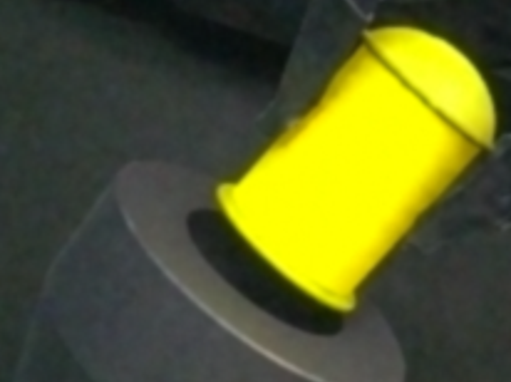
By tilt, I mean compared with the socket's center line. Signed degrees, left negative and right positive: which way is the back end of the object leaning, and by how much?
+5°

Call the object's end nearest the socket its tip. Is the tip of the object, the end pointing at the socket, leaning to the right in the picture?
No

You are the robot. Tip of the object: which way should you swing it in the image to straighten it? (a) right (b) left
a

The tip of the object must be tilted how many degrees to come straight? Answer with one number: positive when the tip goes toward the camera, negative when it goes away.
-6°

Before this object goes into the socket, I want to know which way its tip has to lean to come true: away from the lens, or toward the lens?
Away from the lens

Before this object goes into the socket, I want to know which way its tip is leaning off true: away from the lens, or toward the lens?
Toward the lens
